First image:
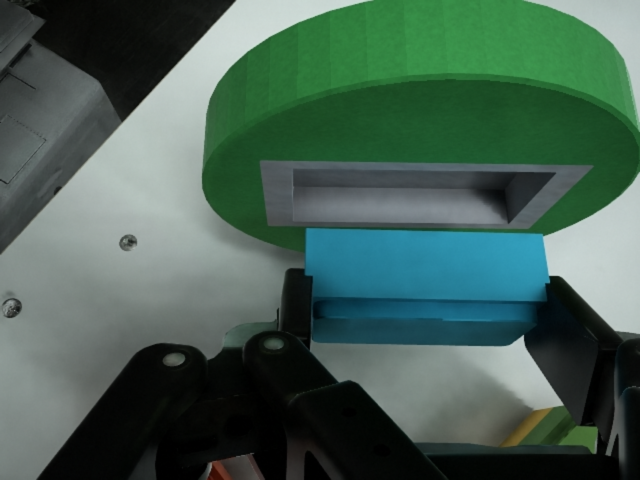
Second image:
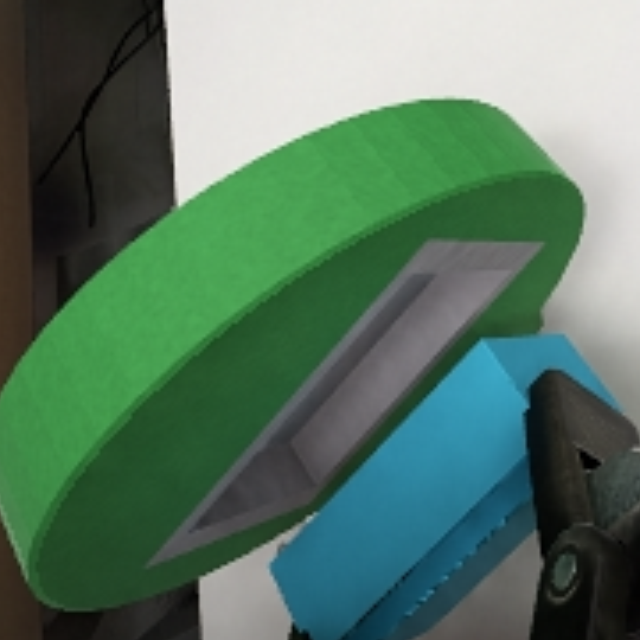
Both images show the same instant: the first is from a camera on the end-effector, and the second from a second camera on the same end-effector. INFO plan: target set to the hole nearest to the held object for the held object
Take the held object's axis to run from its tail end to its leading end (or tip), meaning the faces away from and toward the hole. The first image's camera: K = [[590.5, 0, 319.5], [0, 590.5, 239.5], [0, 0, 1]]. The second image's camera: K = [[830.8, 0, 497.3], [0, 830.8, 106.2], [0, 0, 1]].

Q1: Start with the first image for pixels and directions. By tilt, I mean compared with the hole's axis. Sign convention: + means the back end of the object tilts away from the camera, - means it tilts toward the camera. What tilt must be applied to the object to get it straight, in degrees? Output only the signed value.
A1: +4.4

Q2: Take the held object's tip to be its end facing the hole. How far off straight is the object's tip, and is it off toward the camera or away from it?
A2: 4.4°, away from the camera

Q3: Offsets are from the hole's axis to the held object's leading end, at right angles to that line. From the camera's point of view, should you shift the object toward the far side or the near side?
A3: The near side

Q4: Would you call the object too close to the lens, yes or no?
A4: No

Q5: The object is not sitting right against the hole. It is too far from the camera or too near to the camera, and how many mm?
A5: Too far from the camera, by 7 mm.
